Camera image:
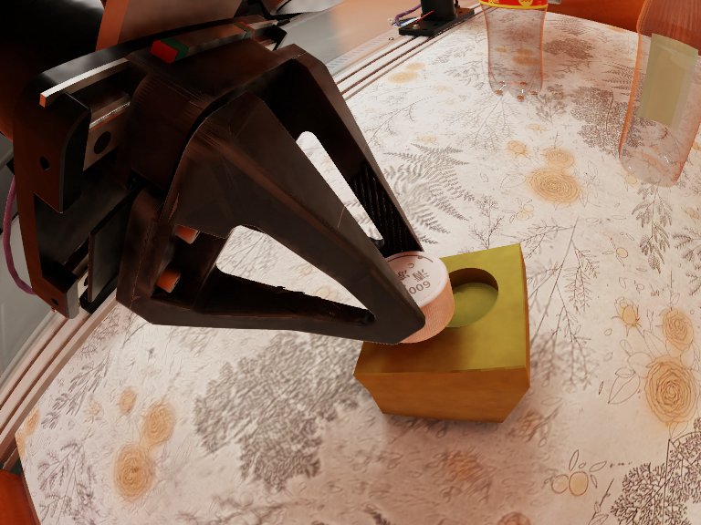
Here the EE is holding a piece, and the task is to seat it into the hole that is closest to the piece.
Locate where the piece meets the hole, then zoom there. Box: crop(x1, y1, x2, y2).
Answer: crop(260, 180, 540, 460)
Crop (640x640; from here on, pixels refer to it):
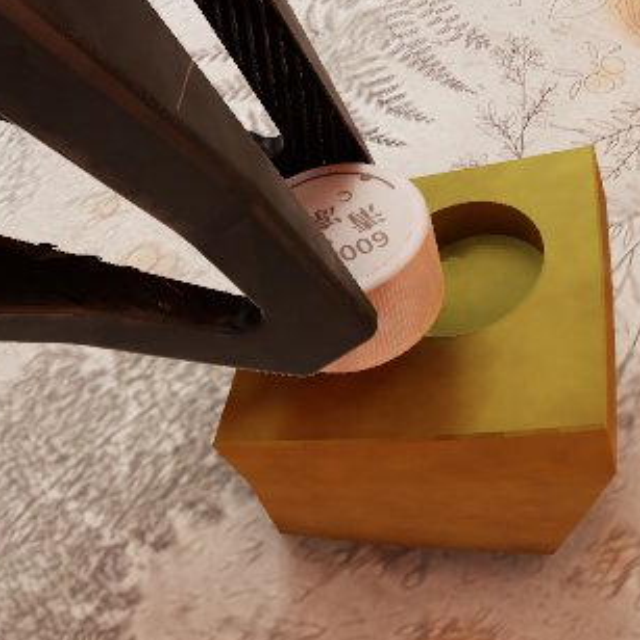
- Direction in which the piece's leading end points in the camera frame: [0.30, 0.75, 0.59]
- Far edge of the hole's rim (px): (429, 214)
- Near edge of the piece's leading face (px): (377, 366)
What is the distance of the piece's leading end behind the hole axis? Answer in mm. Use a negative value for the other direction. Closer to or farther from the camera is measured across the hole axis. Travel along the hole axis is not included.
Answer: -8.7
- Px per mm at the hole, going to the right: 5.8
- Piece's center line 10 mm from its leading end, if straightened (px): (324, 253)
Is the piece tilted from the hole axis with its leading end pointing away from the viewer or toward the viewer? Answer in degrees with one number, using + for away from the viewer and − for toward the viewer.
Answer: 3
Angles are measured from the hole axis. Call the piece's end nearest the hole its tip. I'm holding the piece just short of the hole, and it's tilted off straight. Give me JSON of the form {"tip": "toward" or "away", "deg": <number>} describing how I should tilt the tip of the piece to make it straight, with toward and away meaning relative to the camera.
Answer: {"tip": "toward", "deg": 3}
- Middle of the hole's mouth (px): (458, 264)
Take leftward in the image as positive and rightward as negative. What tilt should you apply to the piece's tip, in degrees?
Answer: -10°
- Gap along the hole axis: 13.9 mm
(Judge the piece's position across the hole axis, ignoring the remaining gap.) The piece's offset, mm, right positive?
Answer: -18.0 mm
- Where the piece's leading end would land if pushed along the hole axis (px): (379, 347)
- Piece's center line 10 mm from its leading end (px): (336, 250)
